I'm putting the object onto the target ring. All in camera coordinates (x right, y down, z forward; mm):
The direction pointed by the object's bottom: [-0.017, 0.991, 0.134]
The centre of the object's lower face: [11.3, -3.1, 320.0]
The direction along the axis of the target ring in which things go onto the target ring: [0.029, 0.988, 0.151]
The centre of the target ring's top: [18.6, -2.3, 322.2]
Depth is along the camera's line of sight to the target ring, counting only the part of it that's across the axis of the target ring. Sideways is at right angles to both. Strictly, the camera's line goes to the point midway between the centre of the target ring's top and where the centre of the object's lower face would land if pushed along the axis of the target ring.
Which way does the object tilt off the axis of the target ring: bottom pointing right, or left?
Left
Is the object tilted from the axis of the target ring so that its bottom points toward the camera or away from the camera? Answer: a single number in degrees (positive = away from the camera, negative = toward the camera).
-1.1
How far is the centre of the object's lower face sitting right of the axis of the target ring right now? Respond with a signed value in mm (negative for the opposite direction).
-7.2
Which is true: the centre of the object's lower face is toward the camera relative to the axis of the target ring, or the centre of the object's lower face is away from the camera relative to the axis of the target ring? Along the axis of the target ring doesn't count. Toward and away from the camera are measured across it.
Toward
